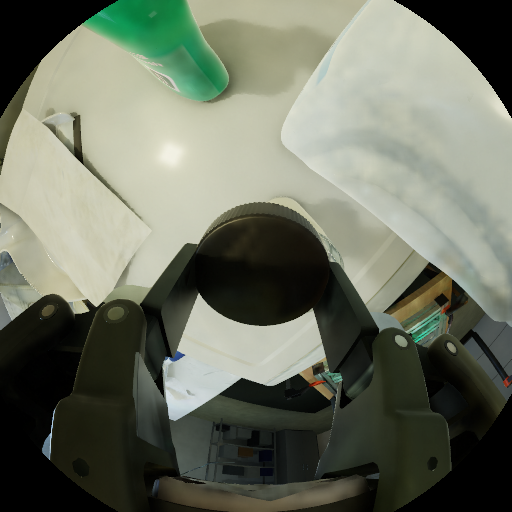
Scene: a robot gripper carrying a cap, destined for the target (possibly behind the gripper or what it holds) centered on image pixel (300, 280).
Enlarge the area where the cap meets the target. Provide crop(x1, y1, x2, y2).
crop(110, 60, 400, 350)
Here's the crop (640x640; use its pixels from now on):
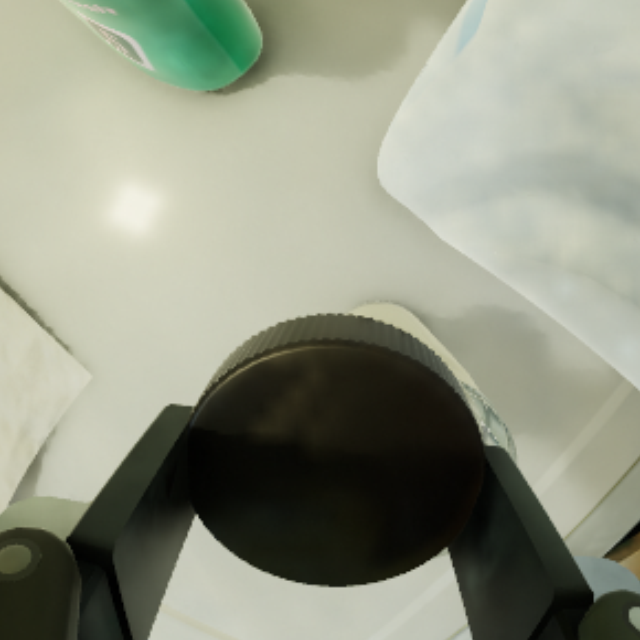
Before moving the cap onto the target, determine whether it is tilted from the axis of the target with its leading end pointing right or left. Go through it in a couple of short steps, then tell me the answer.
Leading end at (334, 447)
10 mm back along its center line: (332, 480)
If it were straight, that would be at (334, 475)
The difference has a component of 3.2 px left
At about 5.99 px/mm, that's 3.2 / 5.99 = 0.5 mm
Its tail end leans asin(0.5 / 10) = 3° that way, so its leading end points right
So: Right
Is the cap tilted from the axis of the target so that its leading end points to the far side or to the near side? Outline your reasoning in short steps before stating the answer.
Leading end at (334, 447)
10 mm back along its center line: (332, 480)
If it were straight, that would be at (334, 475)
The difference has a component of 4.5 px to the far side
At about 5.15 px/mm, that's 4.5 / 5.15 = 0.9 mm
Its tail end leans asin(0.9 / 10) = 5° that way, so its leading end points to the near side
So: Near side
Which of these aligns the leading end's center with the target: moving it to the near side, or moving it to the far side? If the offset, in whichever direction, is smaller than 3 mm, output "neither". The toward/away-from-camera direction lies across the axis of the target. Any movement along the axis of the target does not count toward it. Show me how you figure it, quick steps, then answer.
Leading end at (334, 447), target at (421, 487)
Gap along the axis ≈ 6.8 mm
Pushed straight on, it lands at (334, 431)
Its miss has a component of 71.6 px to the near side
Scale that way ≈ 4.18 px/mm
Offset = 71.6 / 4.18 = 17.1 mm
So: Far side
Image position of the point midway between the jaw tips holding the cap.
(330, 465)
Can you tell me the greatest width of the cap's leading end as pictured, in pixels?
272
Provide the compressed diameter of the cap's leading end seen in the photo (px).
231
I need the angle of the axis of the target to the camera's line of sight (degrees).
35
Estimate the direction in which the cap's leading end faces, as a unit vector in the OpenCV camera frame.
[0.05, -0.52, 0.85]
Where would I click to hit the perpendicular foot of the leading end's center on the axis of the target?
(426, 505)
